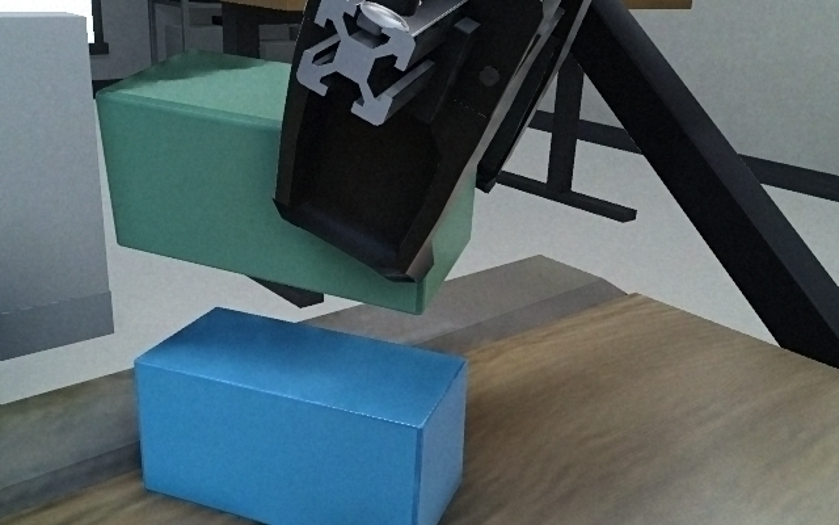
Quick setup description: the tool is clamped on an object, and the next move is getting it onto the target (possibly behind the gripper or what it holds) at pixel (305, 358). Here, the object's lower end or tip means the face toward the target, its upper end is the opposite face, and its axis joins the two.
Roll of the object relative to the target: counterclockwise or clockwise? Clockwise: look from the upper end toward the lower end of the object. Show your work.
Across its lower end, its midline runs from [161, 213] to [449, 275]
Matched to the target, that would run from [163, 211] to [447, 278]
So it's rolled about 2° counterclockwise
=> counterclockwise

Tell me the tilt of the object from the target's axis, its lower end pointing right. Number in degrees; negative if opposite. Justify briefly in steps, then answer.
Lower end at [298, 243]
10 mm back along its center line: [296, 195]
If it were straight, that would be at [298, 192]
The difference has a component of 1.1 px left
At about 5.42 px/mm, that's 1.1 / 5.42 = 0.2 mm
Its upper end leans asin(0.2 / 10) = 1° that way, so its lower end points right
=> 1

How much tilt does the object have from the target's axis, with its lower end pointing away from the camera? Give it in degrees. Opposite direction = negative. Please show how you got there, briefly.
Lower end at [298, 243]
10 mm back along its center line: [296, 195]
If it were straight, that would be at [298, 192]
The difference has a component of 2.5 px toward the camera
At about 1.46 px/mm, that's 2.5 / 1.46 = 1.7 mm
Its upper end leans asin(1.7 / 10) = 10° that way, so its lower end points away from the camera
=> 10

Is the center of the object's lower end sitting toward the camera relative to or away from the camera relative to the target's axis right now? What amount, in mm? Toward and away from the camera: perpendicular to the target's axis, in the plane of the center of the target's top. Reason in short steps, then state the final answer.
Lower end at [298, 243], target at [305, 358]
Gap along the axis ≈ 23.3 mm
Pushed straight on, it lands at [298, 352]
Its miss has a component of 5.8 px away from the camera
Scale that way ≈ 2.25 px/mm
Offset = 5.8 / 2.25 = 2.6 mm
=> away, 2.6 mm

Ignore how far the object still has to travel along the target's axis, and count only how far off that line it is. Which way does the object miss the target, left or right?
left

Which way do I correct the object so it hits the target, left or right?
right
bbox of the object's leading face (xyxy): [114, 184, 471, 318]
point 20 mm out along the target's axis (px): [305, 263]
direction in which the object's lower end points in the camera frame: [-0.05, 0.86, 0.50]
